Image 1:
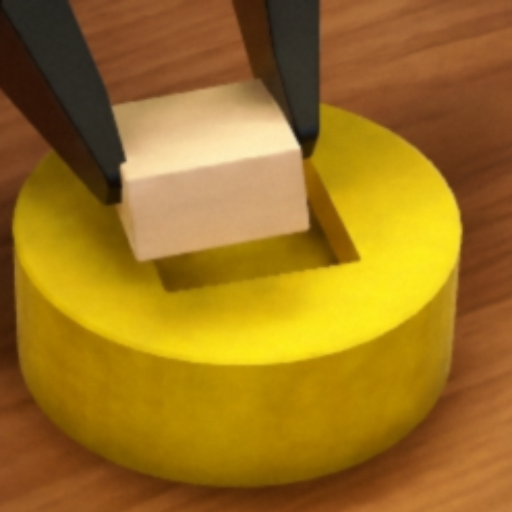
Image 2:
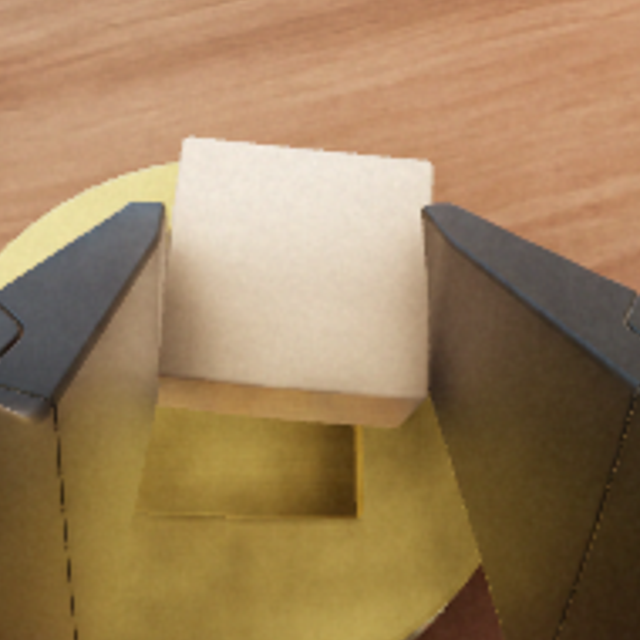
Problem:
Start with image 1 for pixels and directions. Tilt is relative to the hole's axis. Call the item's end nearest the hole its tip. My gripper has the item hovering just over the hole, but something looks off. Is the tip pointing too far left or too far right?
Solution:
Too far right.

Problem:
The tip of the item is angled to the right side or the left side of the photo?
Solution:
It is angled to the right side.

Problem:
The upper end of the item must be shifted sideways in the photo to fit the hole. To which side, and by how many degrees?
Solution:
Right, 7°

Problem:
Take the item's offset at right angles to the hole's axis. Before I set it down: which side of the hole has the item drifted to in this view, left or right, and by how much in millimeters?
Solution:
Left, 5.1 millimeters

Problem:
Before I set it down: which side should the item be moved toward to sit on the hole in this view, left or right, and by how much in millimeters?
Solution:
Right, 5.1 millimeters

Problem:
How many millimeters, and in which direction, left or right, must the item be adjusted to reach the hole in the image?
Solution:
5.1 mm, right

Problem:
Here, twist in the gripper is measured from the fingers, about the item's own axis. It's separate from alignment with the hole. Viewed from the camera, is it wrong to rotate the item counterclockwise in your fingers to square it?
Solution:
No

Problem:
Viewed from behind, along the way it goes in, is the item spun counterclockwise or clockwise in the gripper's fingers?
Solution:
clockwise

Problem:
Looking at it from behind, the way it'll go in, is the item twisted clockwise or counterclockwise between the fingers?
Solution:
clockwise

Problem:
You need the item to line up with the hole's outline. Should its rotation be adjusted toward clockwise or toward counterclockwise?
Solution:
It should be adjusted toward counterclockwise.

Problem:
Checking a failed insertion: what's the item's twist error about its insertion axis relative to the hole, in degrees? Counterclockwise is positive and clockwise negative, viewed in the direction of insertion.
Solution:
-4°

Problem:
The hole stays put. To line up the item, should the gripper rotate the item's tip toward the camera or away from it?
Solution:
Rotate the tip 9° away from the camera.

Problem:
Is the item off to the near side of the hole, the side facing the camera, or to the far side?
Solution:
near
